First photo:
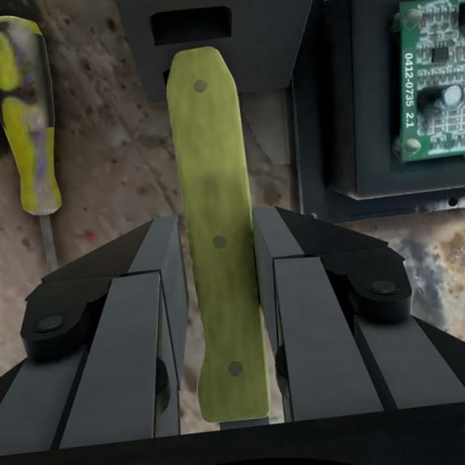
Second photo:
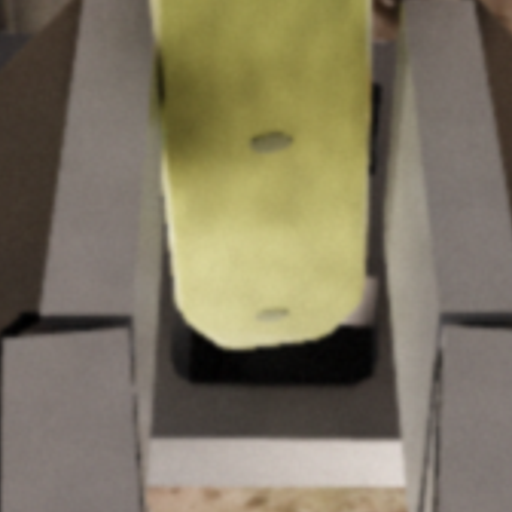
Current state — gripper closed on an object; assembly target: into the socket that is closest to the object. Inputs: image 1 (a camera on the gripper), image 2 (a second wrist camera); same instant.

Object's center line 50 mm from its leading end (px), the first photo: (216, 210)
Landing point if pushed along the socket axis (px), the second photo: (274, 331)
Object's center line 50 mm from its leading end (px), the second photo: (268, 137)
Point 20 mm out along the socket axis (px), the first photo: (199, 80)
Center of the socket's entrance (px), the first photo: (191, 26)
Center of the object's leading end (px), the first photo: (196, 54)
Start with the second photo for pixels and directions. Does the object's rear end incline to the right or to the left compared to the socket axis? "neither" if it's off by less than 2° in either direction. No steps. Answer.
neither
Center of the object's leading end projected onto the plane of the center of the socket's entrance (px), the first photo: (192, 25)
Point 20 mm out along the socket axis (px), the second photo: (272, 295)
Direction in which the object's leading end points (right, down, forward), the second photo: [-0.08, 0.50, 0.86]
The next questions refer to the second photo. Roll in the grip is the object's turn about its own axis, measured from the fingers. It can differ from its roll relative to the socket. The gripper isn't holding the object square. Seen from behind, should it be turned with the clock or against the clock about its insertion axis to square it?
It should be turned with the clock.
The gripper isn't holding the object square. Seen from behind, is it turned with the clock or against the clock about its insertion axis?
It's turned against the clock.
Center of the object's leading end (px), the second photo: (272, 313)
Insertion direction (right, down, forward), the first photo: [-0.15, -0.96, 0.23]
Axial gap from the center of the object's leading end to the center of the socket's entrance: 11 mm
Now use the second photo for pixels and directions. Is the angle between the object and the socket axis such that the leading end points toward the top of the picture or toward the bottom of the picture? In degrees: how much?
Down, 7°
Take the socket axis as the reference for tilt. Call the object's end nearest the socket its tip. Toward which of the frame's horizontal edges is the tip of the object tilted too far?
Toward the bottom edge
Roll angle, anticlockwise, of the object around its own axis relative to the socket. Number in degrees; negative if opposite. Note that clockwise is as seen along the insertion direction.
+8
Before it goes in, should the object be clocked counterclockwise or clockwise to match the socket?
clockwise
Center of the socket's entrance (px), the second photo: (276, 330)
